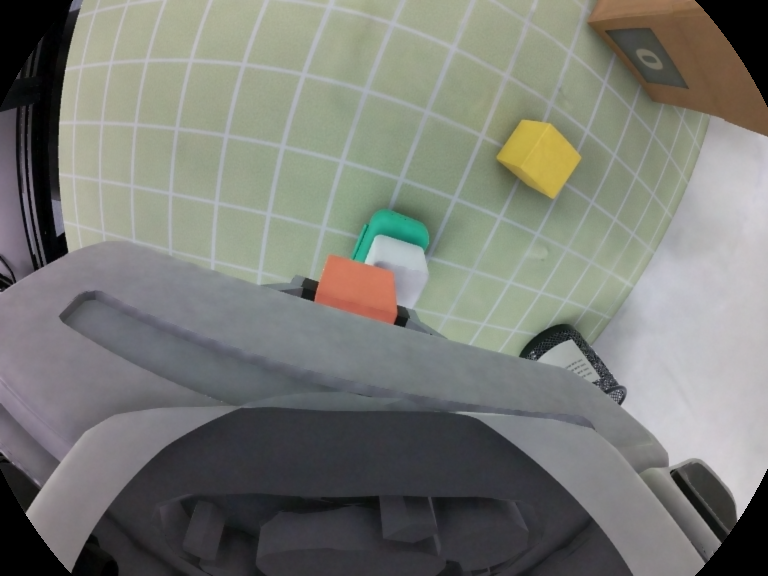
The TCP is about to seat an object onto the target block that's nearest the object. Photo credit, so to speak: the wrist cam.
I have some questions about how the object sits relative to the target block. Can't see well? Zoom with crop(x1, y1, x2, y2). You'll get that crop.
crop(260, 110, 540, 390)
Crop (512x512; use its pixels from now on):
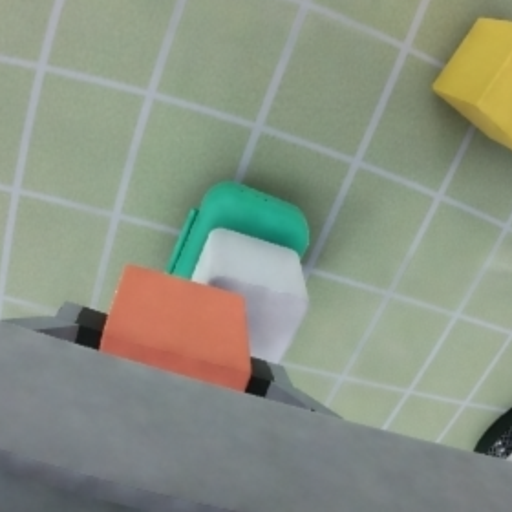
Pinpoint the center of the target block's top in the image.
[243, 330]
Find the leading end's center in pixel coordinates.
[171, 329]
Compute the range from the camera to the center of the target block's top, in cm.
16.3 cm
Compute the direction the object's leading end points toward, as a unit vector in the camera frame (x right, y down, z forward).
[0.01, -0.55, 0.84]
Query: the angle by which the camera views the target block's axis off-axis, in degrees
34.7
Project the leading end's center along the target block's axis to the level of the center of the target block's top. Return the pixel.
[171, 321]
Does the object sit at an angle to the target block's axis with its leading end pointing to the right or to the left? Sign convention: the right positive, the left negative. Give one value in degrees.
5.5
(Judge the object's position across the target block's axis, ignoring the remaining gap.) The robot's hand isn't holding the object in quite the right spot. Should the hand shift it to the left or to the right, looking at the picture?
It should shift it to the right.
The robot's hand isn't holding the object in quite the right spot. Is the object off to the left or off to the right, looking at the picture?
It's off to the left.
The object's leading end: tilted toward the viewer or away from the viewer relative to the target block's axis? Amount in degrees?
0.9° away
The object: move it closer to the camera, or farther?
Farther
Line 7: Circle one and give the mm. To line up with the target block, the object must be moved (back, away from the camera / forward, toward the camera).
Back, away from the camera, 5.8 mm
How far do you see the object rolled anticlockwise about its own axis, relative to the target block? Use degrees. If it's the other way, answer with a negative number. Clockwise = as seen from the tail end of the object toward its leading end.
4.2
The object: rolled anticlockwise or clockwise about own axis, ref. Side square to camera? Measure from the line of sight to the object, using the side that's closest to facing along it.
Clockwise
